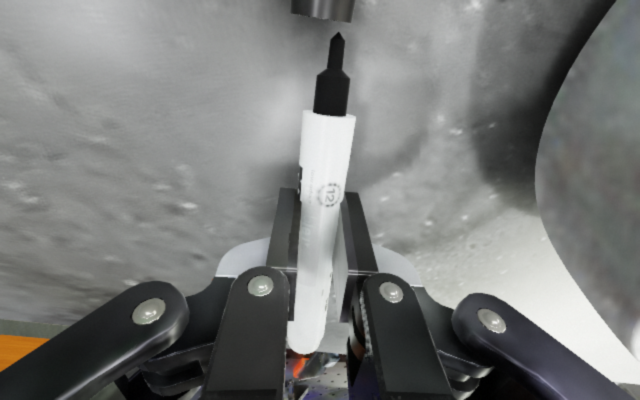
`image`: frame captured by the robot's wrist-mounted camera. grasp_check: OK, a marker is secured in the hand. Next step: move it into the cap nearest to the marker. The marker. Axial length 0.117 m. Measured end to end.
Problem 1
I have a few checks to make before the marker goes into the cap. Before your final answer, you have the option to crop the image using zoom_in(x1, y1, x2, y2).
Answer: zoom_in(250, 0, 420, 170)
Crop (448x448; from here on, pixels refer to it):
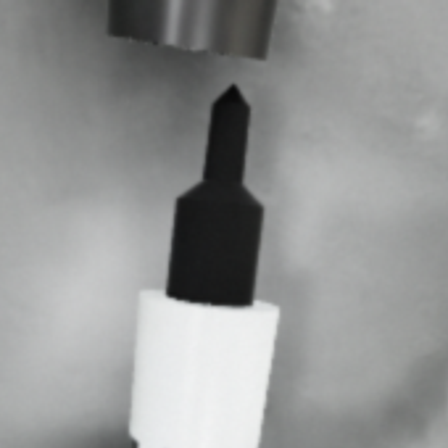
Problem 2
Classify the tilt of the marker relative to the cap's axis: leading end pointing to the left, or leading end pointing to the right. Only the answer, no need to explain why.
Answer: Left
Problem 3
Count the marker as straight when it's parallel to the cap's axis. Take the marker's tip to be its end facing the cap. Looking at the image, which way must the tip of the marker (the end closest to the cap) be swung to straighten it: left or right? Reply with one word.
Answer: right
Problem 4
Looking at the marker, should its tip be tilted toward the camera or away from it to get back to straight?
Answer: toward
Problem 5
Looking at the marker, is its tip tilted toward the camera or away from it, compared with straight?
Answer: away
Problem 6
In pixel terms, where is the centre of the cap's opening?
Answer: [187, 48]
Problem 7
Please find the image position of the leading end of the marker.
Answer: [234, 82]
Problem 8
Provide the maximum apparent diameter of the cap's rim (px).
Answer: 108 px
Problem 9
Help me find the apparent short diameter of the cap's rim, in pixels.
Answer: 1 px
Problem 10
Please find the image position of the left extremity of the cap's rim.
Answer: [133, 40]
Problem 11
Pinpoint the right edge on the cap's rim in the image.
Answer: [240, 57]
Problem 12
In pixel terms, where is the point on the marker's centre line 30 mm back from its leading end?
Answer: [200, 379]
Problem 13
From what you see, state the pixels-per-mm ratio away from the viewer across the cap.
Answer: 0.3
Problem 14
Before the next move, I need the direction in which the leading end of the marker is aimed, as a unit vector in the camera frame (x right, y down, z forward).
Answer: [0.10, -0.91, -0.41]
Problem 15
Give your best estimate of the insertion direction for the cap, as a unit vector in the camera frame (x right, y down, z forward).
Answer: [0.13, -0.82, -0.55]
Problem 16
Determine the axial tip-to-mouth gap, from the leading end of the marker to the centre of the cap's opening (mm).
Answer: 2 mm
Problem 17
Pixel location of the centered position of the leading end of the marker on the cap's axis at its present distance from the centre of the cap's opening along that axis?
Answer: [184, 75]
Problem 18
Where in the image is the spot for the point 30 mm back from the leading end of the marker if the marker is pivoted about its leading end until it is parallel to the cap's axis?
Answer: [193, 366]
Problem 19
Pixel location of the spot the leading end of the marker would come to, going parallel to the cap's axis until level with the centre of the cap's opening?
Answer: [238, 56]
